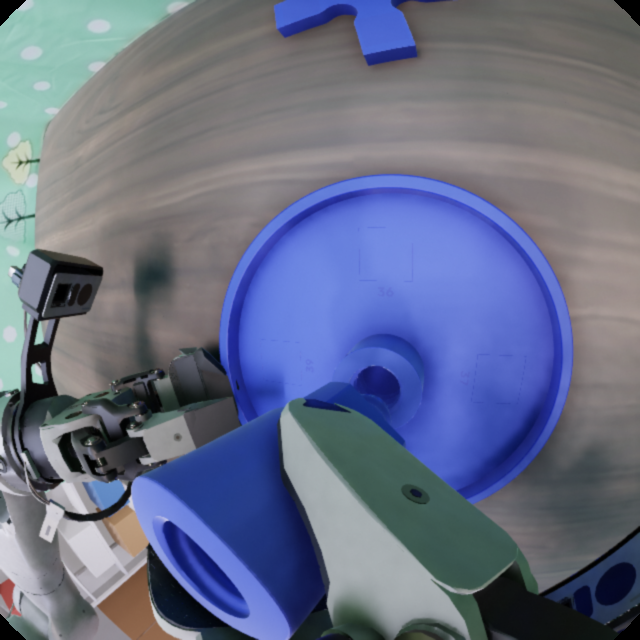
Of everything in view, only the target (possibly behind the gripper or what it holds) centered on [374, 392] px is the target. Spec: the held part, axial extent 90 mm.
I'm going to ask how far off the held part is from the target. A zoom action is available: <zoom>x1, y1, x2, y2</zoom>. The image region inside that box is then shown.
<zoom>230, 280, 550, 600</zoom>
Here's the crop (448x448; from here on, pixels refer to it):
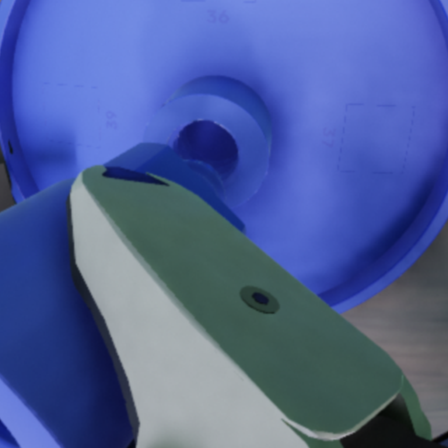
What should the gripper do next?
Tilt the held part's rear end 9.2° right, pivoting on its leading end. Shift the held part 2.0 mm left. Then slide it straight in.
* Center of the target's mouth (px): x=202, y=157
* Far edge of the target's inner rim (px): x=187, y=187
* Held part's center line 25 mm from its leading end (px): x=159, y=223
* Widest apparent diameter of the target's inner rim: 77 px
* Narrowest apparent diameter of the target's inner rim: 69 px
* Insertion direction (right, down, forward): [0.36, -0.19, 0.91]
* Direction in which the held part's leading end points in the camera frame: [0.49, -0.10, 0.87]
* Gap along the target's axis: 17.7 mm
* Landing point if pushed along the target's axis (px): x=207, y=160
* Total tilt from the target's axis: 9.4°
